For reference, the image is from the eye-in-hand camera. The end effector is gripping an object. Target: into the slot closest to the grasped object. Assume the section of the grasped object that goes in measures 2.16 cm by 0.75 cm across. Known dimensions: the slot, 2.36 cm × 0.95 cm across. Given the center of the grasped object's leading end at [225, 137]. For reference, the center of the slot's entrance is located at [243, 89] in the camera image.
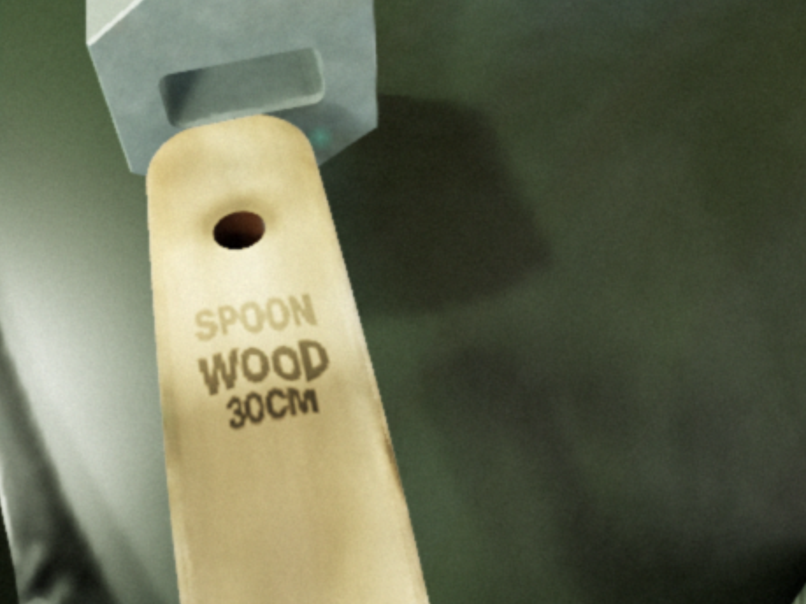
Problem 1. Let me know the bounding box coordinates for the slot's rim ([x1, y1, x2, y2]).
[155, 44, 326, 131]
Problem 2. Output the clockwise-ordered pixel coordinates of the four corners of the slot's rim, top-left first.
[155, 76], [320, 44], [326, 101], [170, 131]
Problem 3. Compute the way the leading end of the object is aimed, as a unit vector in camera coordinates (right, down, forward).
[-0.15, -0.79, 0.59]
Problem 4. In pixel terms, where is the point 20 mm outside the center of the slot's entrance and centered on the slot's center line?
[260, 181]
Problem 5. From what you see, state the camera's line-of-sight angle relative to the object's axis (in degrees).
38°
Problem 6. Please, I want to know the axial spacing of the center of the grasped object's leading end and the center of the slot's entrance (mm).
12.7 mm
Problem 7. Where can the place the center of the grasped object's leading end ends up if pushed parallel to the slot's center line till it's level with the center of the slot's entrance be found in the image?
[216, 81]
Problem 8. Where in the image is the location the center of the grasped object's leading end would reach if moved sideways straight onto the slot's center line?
[253, 145]
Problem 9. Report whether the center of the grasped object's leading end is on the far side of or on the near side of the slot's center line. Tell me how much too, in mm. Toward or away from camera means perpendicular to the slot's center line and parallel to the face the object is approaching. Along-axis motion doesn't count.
near side, 2.0 mm
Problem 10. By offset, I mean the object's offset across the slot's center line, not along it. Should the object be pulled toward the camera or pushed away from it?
pushed
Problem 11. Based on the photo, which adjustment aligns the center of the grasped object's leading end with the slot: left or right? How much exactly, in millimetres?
right, 3.6 mm
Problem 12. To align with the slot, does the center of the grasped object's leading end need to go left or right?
right
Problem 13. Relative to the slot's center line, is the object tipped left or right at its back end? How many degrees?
right, 1°
